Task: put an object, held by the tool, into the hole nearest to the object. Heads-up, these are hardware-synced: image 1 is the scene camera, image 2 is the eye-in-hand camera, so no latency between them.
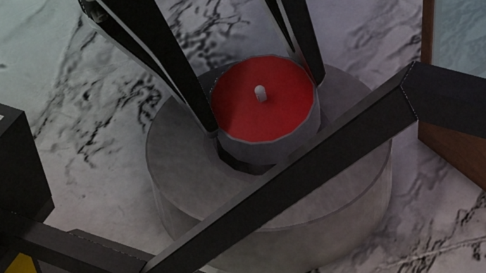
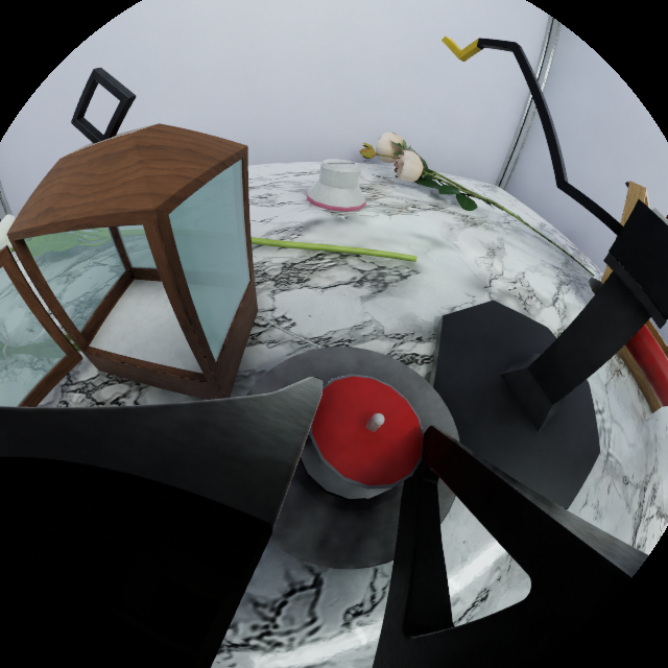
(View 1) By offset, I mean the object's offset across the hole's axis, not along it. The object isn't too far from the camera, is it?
Yes, it is.
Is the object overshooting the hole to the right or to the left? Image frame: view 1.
right
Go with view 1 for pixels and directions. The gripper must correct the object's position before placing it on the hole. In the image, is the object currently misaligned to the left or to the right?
To the right
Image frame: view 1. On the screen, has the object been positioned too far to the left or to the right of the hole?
It has been positioned too far to the right.
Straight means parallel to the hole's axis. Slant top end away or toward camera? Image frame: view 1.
away
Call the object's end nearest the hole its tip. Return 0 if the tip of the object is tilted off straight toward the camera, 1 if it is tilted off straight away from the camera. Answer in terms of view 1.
1
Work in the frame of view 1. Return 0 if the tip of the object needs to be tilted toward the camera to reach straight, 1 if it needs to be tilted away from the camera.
0
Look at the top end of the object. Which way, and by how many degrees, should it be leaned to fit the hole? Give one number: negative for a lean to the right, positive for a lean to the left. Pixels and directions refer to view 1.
-5°
